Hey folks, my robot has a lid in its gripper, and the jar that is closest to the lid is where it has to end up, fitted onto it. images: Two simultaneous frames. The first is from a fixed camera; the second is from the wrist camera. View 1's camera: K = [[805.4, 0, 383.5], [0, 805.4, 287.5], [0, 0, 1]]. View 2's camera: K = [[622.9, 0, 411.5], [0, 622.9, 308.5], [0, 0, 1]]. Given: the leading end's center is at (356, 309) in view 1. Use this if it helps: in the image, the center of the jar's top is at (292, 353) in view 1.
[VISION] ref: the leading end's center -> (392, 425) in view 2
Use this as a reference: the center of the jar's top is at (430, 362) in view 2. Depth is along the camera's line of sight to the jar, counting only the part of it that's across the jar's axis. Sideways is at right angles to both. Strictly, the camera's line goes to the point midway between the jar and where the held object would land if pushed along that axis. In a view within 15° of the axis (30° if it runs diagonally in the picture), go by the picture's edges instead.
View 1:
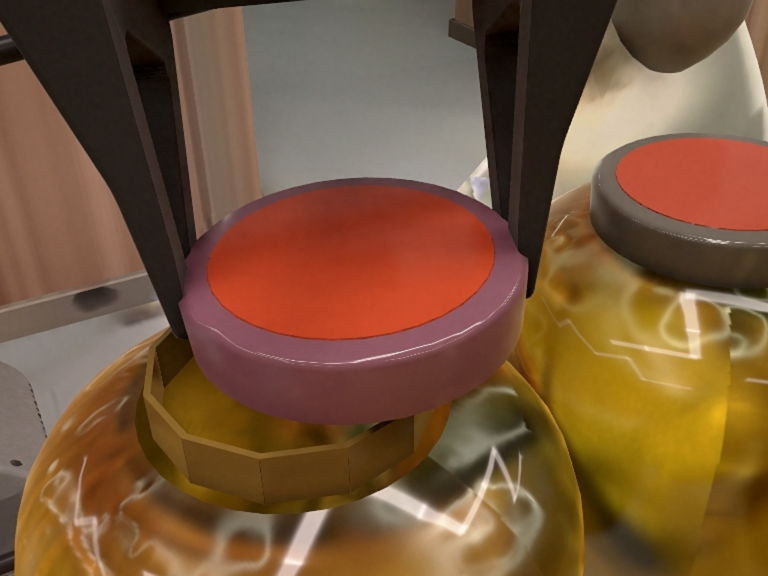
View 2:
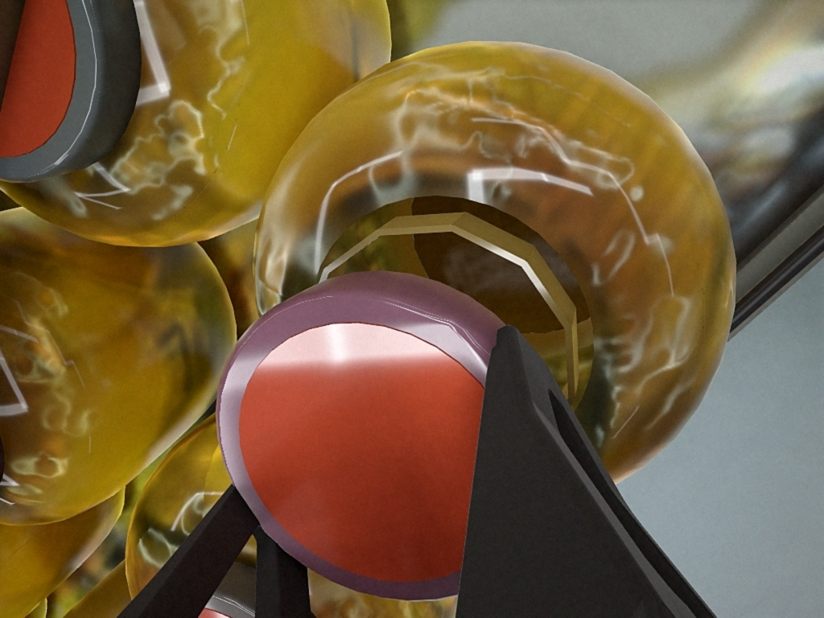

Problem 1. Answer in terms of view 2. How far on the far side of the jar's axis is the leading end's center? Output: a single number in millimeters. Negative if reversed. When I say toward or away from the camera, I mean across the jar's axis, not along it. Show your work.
View 2: leading end at (392, 425), jar at (430, 362)
View 1: leading end at (356, 309), jar at (292, 353)
Let g be the gap along the axis, d the offset away from view 2's camera, and s the offset to the right in view 2
s ≈ 0.5 mm
In view 2 it looks 16.5 mm out along the axis: 0.51 g + 0.86 d = 16.5
In view 1 it looks 8.2 mm out along the axis: 0.8 g + 0.25 d + 0.55 s = 8.2
Solving: g = 4.8 mm, d = 16.3 mm
Answer: +16.3
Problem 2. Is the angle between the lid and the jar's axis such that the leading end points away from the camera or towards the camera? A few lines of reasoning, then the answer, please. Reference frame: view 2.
Leading end at (392, 425)
10 mm back along its center line: (377, 448)
If it were straight, that would be at (376, 449)
The difference has a component of 2.0 px towards the camera
At about 3.74 px/mm, that's 2.0 / 3.74 = 0.5 mm
Its back end leans asin(0.5 / 10) = 3° that way, so its leading end points away from the camera
Answer: away
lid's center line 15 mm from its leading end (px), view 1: (350, 251)
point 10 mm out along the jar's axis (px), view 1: (289, 314)
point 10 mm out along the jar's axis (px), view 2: (417, 383)
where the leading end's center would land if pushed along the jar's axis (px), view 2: (399, 414)
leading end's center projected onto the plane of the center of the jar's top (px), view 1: (357, 327)
